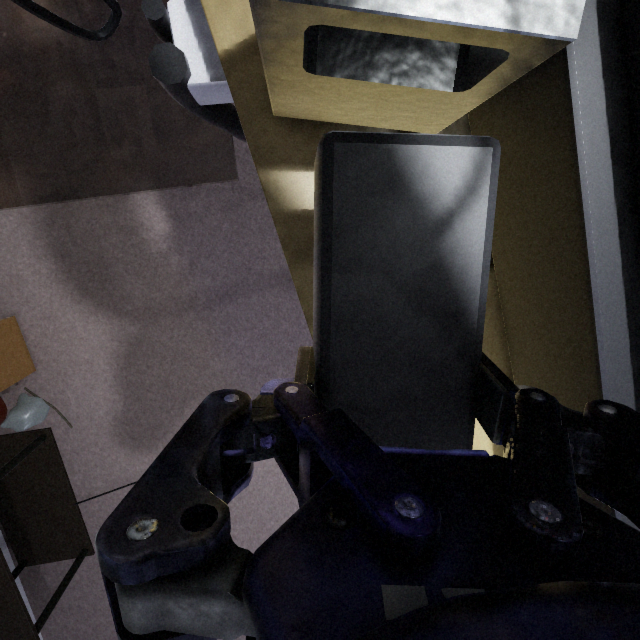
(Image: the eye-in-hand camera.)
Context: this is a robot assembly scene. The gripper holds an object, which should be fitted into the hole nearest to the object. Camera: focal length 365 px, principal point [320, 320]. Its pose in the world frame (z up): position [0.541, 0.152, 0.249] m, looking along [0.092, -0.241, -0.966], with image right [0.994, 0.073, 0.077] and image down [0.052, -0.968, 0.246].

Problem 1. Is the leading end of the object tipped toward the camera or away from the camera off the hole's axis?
Away
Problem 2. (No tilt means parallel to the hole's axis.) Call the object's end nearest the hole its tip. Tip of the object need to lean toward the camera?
Yes
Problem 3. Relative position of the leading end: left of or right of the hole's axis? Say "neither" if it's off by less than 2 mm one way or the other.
Right
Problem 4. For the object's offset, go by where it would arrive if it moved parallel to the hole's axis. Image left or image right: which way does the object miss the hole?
Image right
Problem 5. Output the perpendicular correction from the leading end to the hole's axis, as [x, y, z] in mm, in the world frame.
[-4.3, 0.1, -4.1]
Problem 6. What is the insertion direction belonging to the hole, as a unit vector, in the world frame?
[0.02, 1.00, 0.00]
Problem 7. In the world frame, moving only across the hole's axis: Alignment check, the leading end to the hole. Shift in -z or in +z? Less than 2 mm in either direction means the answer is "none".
-z
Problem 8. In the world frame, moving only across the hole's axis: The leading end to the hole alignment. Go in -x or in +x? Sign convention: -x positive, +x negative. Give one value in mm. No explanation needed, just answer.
4
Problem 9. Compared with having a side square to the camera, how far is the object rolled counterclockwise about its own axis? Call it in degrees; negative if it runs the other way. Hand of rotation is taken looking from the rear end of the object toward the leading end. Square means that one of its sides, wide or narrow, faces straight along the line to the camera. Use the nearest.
-15
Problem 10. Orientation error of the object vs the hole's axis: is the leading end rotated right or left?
Left
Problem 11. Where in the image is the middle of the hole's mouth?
[397, 63]
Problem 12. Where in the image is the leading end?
[401, 143]
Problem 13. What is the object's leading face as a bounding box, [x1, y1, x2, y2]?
[317, 126, 502, 156]
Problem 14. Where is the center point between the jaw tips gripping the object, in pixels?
[385, 366]
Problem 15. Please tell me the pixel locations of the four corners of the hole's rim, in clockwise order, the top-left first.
[304, 22], [517, 51], [464, 93], [302, 73]
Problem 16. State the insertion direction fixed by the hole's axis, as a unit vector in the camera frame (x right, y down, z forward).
[0.09, -0.97, -0.24]
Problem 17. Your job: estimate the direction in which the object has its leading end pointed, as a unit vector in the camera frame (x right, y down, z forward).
[0.01, -0.98, -0.18]
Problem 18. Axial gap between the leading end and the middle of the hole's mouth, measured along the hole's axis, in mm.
28 mm
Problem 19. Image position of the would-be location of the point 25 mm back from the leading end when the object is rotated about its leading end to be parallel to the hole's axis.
[392, 211]
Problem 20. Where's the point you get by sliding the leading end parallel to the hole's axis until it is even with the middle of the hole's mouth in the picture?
[412, 60]
